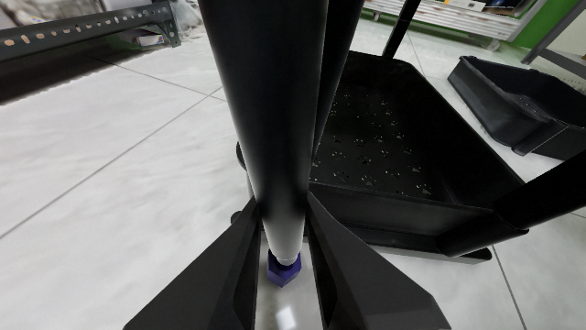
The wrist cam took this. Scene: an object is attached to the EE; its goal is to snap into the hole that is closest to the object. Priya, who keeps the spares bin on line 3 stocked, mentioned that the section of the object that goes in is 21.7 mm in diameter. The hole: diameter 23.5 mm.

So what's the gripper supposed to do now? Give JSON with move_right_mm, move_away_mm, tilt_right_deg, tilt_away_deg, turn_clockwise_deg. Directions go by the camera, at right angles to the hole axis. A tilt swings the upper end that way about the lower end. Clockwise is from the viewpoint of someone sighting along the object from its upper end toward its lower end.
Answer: {"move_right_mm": -0.3, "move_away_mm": -0.1, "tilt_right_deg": 7, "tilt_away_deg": 4, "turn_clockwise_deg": 0}
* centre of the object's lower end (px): (286, 253)
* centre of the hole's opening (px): (284, 258)
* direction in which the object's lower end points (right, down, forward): [0.00, 0.65, 0.76]

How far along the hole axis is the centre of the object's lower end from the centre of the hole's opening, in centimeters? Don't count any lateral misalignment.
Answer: Can't tell exactly from this far: probably 0.00 to 2.10 cm. A closer look would settle it.
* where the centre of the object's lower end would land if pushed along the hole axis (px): (285, 258)
